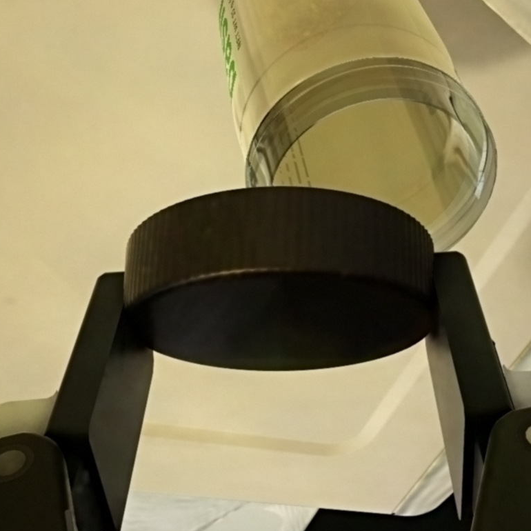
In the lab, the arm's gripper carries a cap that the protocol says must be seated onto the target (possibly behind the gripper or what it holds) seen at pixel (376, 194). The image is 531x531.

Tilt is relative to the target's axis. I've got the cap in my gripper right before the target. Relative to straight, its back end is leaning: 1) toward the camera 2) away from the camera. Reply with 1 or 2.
2
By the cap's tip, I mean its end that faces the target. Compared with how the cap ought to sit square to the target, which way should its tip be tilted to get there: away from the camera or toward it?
Away from the camera
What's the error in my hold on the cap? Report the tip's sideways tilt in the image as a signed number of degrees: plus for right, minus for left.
12°
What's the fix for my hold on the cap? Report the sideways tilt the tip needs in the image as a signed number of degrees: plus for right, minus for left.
-12°
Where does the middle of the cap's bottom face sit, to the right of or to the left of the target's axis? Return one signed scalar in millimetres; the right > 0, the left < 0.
-19.0
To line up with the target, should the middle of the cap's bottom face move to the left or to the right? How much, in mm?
19.0 mm right
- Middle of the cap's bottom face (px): (280, 257)
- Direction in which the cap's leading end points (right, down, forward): [-0.02, -0.91, 0.42]
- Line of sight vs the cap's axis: 66 deg
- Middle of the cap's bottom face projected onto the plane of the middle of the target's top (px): (272, 214)
